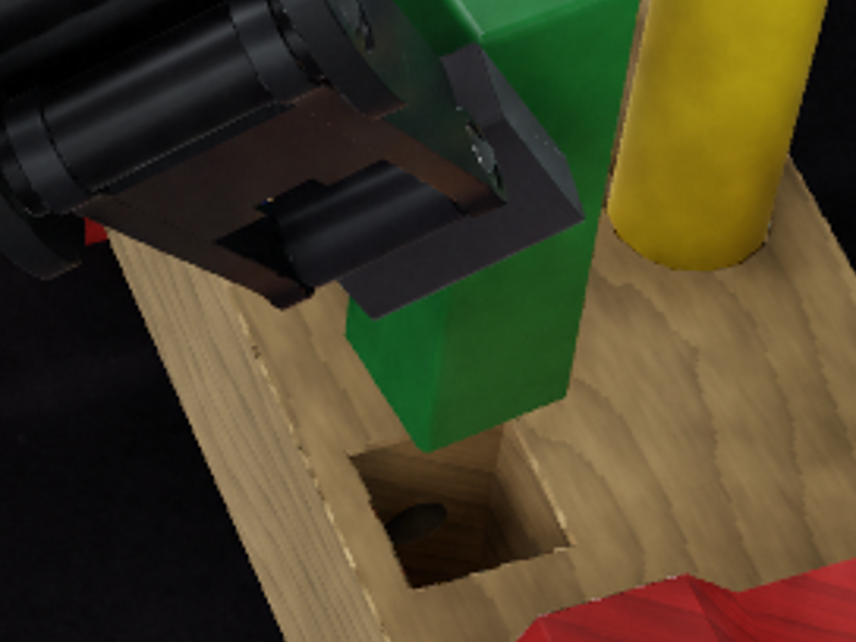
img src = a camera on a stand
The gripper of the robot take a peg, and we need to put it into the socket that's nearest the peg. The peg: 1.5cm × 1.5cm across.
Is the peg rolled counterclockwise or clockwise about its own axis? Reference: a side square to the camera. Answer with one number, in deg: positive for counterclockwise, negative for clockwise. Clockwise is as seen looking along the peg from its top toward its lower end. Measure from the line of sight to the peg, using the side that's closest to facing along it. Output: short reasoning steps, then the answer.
Across its lower end, its midline runs from (379, 397) to (531, 337)
Square to the camera, that would run from (369, 354) to (542, 379)
So it's rolled about 36° counterclockwise
Final answer: 36

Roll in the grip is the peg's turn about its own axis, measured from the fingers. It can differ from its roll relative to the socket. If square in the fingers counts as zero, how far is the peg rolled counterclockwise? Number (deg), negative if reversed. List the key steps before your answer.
Across its lower end, its midline runs from (379, 397) to (531, 337)
Square in the fingers, that would run from (371, 380) to (539, 353)
So it's rolled about 14° counterclockwise
Final answer: 14

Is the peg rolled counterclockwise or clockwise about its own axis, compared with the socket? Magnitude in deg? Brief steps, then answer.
Across its lower end, its midline runs from (379, 397) to (531, 337)
Matched to the socket, that would run from (375, 389) to (535, 345)
So it's rolled about 7° counterclockwise
Final answer: 7° counterclockwise

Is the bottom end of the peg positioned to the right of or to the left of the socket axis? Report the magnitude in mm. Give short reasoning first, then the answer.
Lower end at (455, 367), socket at (461, 498)
Gap along the axis ≈ 20.0 mm
Pushed straight in, it lands at (434, 498)
Its miss has a component of 26.2 px left
Scale that way ≈ 11.08 px/mm
Offset = 26.2 / 11.08 = 2.4 mm
Final answer: 2.4 mm left

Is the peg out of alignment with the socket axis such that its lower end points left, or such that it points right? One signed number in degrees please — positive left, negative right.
-1

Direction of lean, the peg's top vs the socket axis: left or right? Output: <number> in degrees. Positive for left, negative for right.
1

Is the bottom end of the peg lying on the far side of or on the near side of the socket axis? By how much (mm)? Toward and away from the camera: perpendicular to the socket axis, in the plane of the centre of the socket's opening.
0.5 mm to the near side

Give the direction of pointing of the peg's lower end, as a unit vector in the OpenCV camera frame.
[-0.11, 0.58, 0.81]

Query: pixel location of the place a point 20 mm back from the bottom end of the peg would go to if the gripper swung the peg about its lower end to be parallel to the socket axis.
(479, 223)
